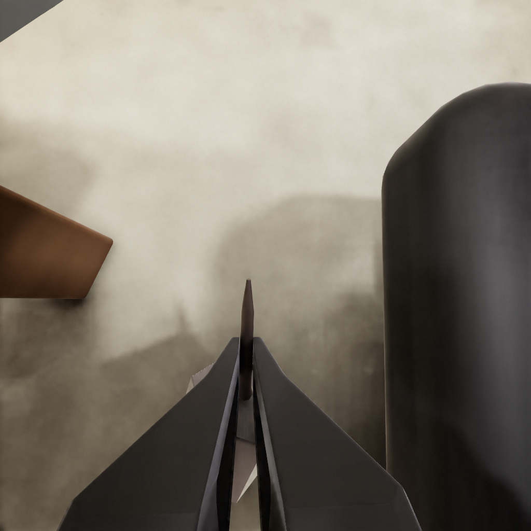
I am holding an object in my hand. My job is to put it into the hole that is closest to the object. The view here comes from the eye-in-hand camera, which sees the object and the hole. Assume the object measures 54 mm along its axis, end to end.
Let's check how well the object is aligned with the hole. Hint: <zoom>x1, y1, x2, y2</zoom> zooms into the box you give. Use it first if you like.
<zoom>190, 330, 300, 440</zoom>
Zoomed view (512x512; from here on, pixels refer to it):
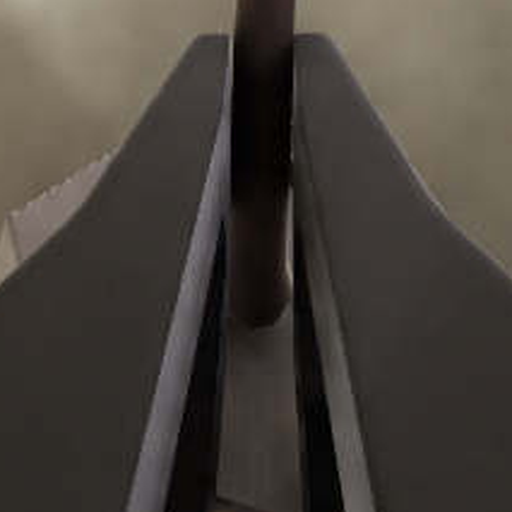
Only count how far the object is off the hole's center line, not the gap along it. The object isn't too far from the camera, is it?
No, it isn't.
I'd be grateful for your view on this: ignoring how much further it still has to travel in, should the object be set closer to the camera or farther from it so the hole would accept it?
farther
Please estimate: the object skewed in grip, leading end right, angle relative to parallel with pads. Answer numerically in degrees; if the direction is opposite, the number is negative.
-1
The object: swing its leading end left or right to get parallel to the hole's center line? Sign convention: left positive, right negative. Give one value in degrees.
16
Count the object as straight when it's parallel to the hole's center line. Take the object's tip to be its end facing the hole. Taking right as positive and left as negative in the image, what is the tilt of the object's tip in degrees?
16°
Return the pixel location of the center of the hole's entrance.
(248, 293)
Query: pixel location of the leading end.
(255, 302)
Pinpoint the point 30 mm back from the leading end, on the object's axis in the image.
(264, 26)
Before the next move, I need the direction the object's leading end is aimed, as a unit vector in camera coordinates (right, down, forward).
[-0.05, 0.94, 0.33]
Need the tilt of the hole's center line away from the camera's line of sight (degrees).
44°
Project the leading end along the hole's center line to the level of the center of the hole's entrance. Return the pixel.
(245, 327)
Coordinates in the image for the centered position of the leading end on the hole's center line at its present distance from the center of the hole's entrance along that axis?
(258, 269)
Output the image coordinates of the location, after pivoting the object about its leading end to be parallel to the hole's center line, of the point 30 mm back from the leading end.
(359, 55)
